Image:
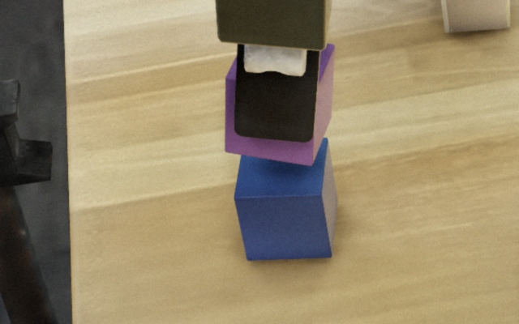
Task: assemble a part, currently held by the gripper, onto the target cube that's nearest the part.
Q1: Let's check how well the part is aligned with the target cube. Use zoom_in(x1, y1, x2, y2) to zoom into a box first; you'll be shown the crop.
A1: zoom_in(210, 60, 380, 230)
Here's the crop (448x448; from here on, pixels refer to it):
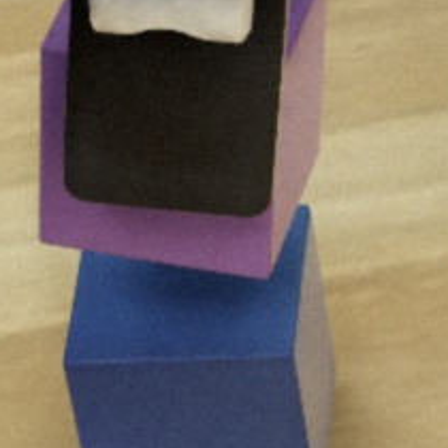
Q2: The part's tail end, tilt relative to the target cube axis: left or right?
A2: right
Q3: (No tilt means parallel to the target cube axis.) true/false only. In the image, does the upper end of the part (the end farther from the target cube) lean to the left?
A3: false
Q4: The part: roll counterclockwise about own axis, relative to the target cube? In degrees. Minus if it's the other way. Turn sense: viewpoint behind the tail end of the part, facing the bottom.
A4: -8
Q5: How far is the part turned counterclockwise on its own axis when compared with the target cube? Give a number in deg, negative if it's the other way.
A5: -8
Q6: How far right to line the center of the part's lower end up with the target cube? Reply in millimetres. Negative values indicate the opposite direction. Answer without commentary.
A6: -0.9
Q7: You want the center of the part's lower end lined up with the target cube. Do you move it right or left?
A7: left
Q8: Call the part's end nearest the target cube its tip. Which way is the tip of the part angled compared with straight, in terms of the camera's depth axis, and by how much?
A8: Toward the camera, 4°
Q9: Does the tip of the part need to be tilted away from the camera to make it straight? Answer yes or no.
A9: yes
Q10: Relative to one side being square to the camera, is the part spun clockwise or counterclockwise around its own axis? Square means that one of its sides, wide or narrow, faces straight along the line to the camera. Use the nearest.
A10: clockwise
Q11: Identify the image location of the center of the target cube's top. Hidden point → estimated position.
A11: (187, 281)
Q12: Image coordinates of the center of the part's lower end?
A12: (180, 199)
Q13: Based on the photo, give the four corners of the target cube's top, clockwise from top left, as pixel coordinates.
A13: (85, 210), (312, 200), (293, 354), (59, 363)
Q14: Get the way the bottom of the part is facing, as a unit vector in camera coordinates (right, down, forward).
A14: [-0.02, 0.82, 0.58]
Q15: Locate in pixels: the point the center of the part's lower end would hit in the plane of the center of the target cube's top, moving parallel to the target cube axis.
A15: (195, 279)
